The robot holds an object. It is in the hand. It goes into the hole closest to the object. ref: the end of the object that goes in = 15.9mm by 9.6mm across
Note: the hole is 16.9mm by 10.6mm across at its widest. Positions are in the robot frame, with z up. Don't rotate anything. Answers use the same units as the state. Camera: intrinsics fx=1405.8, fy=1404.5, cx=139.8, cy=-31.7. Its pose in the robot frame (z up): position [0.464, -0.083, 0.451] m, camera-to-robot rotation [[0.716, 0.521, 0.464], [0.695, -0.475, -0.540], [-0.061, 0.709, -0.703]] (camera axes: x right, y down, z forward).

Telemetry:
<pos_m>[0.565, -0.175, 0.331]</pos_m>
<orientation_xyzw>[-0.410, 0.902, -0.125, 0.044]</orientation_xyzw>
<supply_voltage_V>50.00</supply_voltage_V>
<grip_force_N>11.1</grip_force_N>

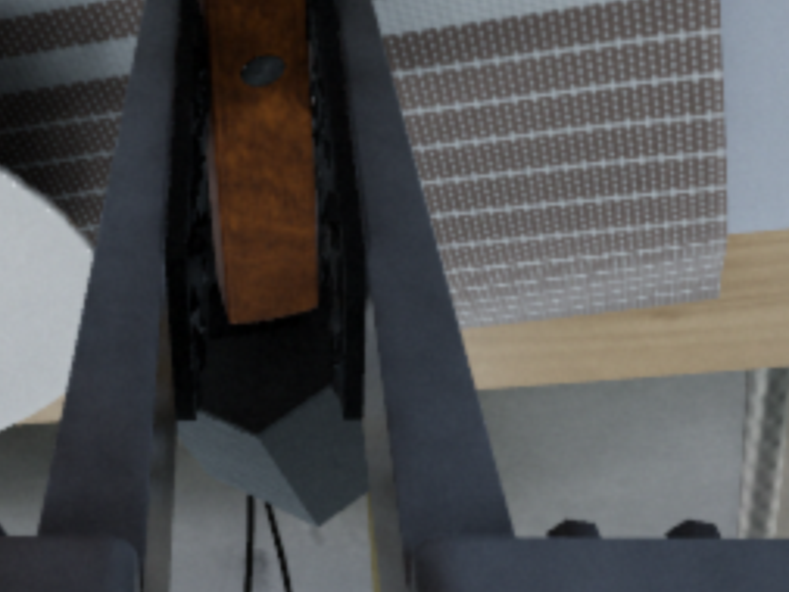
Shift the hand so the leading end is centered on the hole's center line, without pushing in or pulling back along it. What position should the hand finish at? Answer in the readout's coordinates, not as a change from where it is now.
[0.563, -0.179, 0.329]
